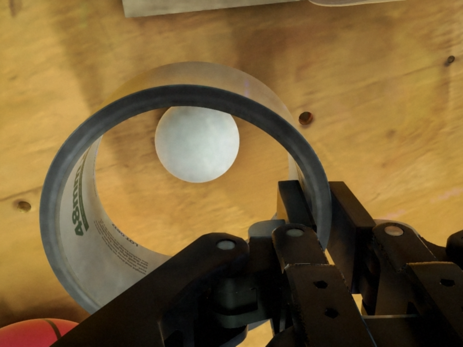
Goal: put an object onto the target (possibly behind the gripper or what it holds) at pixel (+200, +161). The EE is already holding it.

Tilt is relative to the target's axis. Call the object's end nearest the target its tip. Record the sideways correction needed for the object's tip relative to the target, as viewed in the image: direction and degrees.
Left, 4.5°
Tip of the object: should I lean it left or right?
Left.
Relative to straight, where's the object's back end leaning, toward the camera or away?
It's leaning toward the camera.
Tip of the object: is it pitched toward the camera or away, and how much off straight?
Away, 12.2°
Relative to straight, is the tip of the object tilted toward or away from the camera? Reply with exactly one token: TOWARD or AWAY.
AWAY
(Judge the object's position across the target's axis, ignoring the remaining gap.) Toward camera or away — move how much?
5.5 mm away from the camera.
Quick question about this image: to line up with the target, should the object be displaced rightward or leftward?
It should be displaced rightward.
